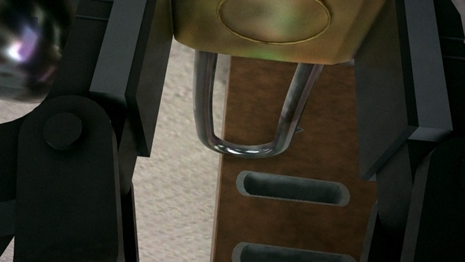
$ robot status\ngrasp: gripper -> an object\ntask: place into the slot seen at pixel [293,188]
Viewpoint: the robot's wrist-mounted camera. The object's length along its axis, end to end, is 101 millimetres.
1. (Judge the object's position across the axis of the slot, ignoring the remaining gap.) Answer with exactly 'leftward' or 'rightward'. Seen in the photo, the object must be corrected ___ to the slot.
rightward
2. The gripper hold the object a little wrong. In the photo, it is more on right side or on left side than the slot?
Left side
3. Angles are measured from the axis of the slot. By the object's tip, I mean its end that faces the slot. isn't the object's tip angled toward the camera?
no
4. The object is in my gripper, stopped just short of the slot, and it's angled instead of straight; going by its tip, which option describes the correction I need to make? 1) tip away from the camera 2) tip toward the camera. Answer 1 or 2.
2
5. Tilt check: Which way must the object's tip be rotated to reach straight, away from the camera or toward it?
The tip must be rotated 16° toward the camera.
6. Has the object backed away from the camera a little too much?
Yes
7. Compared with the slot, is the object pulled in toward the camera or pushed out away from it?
Pushed out
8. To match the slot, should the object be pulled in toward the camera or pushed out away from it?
Pulled in
